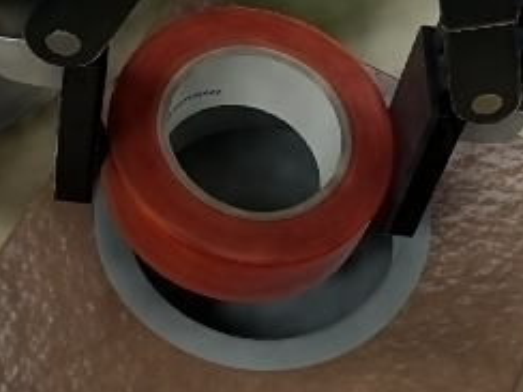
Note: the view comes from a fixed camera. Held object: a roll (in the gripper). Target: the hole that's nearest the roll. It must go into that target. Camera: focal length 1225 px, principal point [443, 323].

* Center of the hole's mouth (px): [266, 213]
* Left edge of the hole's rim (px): [127, 201]

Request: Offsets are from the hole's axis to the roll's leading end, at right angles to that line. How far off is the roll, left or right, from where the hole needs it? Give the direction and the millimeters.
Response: 5.7 mm left

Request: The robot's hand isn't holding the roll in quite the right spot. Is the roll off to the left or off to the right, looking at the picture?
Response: It's off to the left.
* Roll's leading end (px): [240, 177]

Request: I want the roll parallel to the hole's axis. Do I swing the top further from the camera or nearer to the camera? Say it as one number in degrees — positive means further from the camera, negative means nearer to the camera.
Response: 2

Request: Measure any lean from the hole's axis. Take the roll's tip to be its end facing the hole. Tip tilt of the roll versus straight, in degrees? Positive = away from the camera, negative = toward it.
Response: +2°
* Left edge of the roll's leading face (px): [101, 156]
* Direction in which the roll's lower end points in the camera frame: [-0.30, 0.34, 0.89]

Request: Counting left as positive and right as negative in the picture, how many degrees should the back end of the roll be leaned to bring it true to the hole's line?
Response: 7°

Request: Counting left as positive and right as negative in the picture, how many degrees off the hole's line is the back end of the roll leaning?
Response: -7°
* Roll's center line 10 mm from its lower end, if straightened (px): [242, 151]
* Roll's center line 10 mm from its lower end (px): [248, 154]
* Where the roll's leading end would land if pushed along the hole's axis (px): [240, 188]

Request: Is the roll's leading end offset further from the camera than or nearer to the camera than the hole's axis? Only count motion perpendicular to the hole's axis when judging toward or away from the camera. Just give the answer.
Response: Further

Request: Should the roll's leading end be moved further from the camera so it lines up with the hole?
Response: No
